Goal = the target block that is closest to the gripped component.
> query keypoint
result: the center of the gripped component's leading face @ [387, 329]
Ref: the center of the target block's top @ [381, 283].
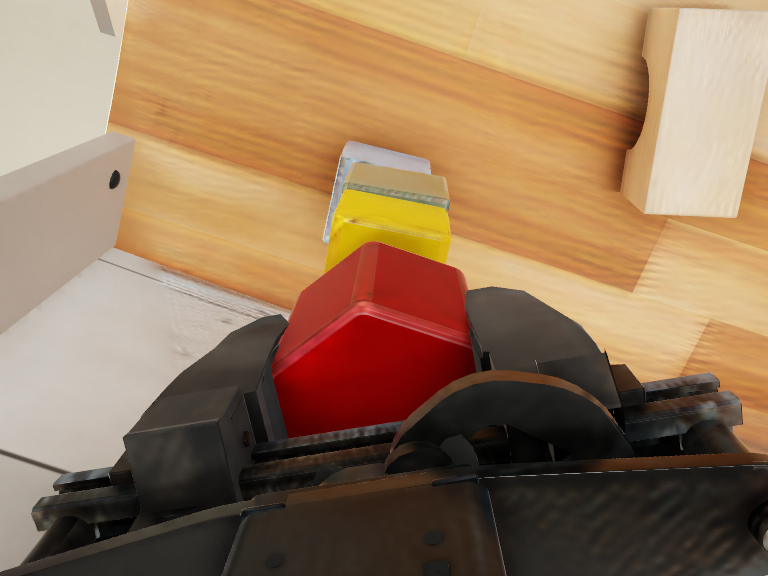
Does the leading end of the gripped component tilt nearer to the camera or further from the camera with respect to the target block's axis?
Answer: Further

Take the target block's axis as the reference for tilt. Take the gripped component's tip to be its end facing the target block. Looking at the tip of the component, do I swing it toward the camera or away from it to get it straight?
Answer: Toward

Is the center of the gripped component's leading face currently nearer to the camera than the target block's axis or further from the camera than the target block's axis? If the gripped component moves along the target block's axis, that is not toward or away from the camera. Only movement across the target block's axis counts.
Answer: Further
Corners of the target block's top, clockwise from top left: [334, 214], [451, 238], [425, 348], [314, 327]
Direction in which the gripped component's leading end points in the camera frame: [0.03, -0.32, 0.95]
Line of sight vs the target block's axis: 21.0°
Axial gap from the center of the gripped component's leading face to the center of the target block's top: 17.5 mm
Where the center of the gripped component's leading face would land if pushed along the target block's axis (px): [390, 300]
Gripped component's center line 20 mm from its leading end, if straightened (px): [383, 370]
